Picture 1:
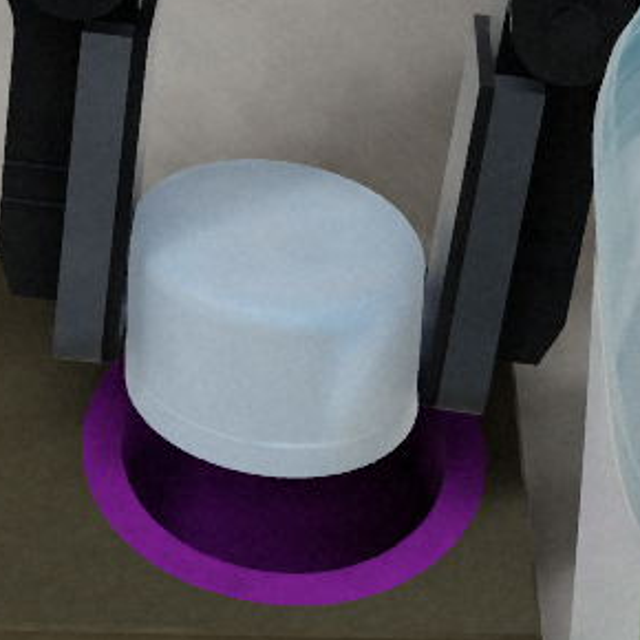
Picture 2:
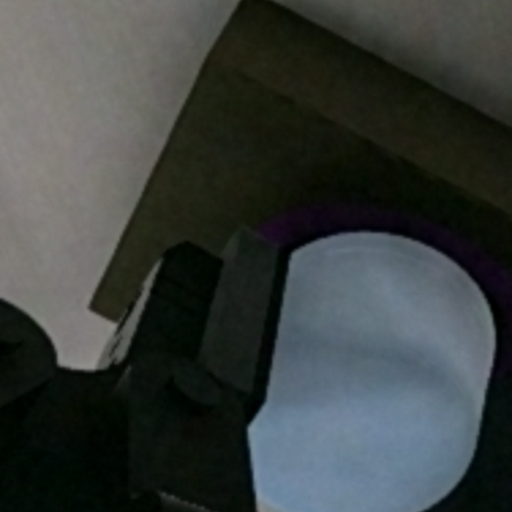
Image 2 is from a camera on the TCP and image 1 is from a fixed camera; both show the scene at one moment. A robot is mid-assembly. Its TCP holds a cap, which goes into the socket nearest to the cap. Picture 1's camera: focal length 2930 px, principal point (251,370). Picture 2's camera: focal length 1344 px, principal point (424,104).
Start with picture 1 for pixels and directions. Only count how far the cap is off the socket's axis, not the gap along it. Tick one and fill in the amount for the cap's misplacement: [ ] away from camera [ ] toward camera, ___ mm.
Away from camera, 3.6 mm
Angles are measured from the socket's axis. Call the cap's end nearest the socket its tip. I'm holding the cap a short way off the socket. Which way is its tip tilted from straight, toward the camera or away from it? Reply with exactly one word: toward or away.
toward
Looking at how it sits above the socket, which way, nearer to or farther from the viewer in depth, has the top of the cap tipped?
Away from the viewer
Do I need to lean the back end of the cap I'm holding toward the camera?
Yes.
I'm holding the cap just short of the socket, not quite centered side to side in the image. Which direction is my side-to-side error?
Leftward.
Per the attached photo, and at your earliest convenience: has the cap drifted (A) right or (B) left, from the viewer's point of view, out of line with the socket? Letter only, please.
B
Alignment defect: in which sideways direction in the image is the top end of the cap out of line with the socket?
Right
